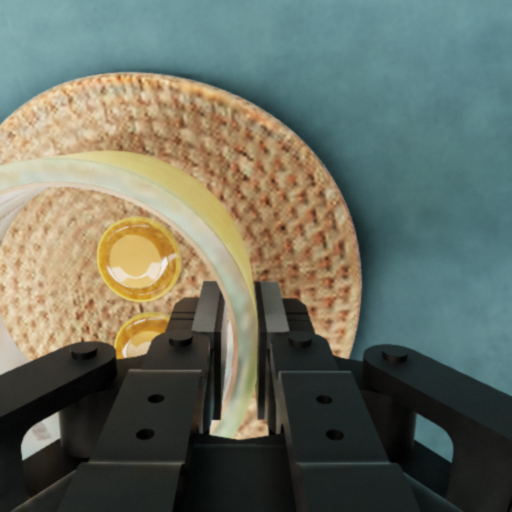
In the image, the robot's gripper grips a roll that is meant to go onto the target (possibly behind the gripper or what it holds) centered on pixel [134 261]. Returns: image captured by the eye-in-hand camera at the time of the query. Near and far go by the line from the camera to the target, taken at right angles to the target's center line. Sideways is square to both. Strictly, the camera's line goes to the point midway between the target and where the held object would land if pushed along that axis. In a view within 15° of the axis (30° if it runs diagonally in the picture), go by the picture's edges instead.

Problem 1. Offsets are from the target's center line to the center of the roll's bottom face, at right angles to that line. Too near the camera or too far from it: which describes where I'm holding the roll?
Too far from it.
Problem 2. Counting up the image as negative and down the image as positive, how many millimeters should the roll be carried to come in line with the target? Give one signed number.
-5 mm
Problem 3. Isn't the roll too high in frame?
No
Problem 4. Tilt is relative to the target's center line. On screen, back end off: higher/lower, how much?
Lower, 7°
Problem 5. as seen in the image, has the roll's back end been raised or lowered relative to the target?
it's been lowered.
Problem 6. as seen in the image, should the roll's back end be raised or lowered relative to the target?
it should be raised.
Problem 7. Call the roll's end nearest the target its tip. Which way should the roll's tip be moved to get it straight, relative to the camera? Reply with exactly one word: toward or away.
toward
